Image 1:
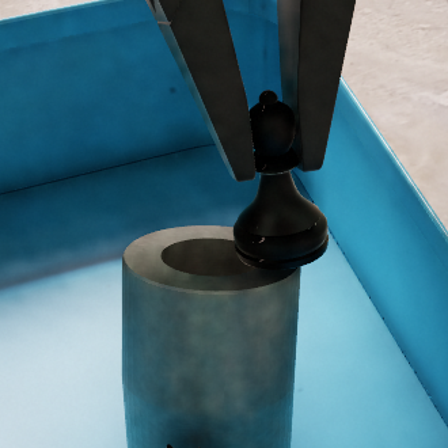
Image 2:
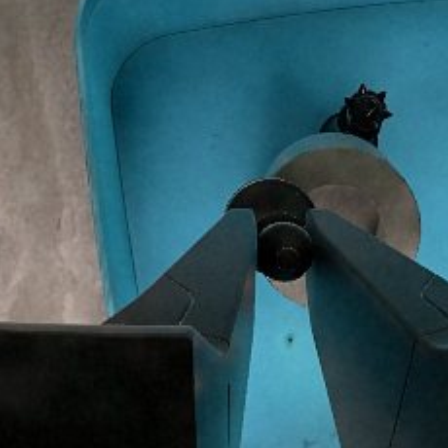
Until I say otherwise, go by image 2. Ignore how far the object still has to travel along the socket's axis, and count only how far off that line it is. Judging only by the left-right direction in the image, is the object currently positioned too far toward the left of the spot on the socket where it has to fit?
Yes
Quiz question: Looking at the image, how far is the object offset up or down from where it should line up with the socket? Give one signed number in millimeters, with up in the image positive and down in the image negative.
+2 mm
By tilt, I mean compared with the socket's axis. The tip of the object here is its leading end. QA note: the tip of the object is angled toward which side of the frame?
Left
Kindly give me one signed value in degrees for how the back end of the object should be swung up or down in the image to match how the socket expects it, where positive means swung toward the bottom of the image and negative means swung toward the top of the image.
+4°
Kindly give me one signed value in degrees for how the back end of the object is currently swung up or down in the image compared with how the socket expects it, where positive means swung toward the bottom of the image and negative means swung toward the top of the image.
-4°
